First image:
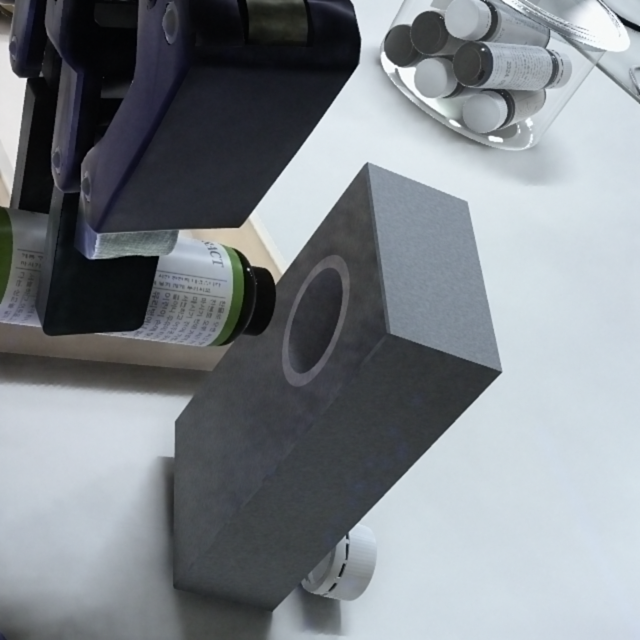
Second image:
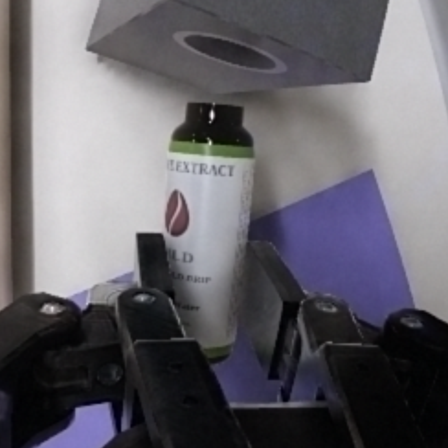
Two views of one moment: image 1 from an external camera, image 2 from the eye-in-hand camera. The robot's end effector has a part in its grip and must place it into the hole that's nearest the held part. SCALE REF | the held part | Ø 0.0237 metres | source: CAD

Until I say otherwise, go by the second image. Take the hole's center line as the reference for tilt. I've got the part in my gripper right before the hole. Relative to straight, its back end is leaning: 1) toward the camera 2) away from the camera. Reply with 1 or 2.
2
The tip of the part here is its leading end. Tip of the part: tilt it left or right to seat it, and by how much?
Right by 12°
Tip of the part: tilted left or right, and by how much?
Left by 12°
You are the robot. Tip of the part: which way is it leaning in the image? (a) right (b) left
b
